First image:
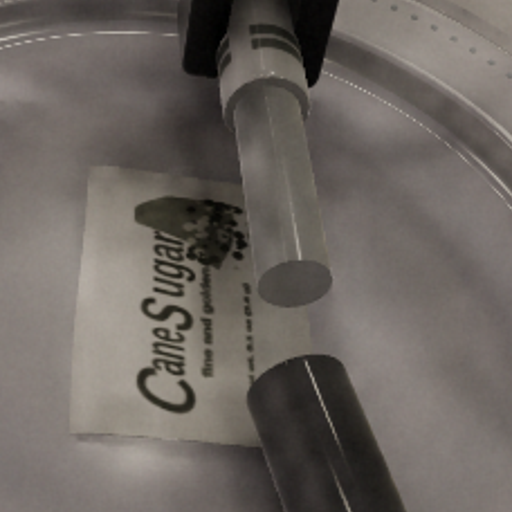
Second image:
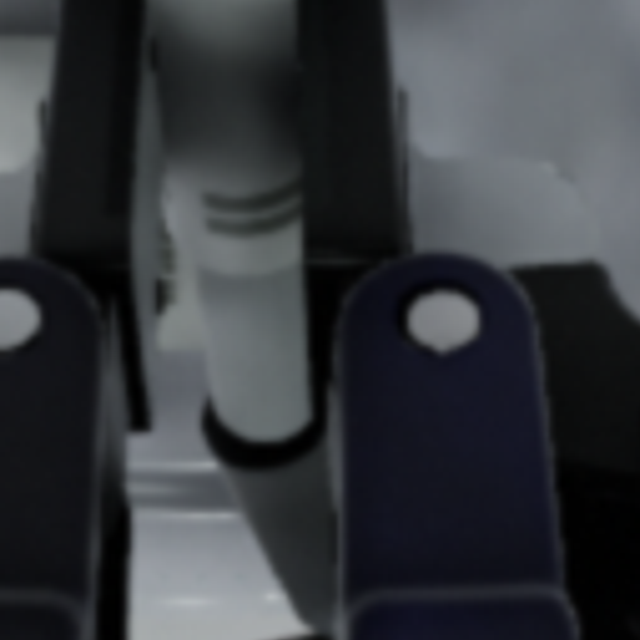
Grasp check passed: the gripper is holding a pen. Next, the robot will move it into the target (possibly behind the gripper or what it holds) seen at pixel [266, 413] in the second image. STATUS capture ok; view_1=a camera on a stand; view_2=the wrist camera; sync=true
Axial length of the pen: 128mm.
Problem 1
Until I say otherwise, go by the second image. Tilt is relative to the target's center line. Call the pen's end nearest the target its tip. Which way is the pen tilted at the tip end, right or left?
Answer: Left
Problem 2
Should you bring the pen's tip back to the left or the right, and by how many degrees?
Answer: The right, 8.0°
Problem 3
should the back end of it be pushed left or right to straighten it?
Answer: left
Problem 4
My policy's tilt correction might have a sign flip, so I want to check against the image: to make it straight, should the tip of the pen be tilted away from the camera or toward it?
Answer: The tip should be tilted toward the camera.
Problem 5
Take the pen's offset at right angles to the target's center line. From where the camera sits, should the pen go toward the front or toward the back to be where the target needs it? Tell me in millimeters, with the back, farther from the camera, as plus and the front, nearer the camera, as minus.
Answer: +7 mm
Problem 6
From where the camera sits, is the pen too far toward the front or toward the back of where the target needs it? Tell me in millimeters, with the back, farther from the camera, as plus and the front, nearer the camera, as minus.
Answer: -7 mm
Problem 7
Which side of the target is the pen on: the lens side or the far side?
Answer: the lens side
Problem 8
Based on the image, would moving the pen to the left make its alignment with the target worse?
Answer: No
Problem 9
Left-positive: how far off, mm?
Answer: -1 mm
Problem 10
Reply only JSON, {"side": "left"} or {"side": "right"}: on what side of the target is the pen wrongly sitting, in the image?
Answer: {"side": "right"}
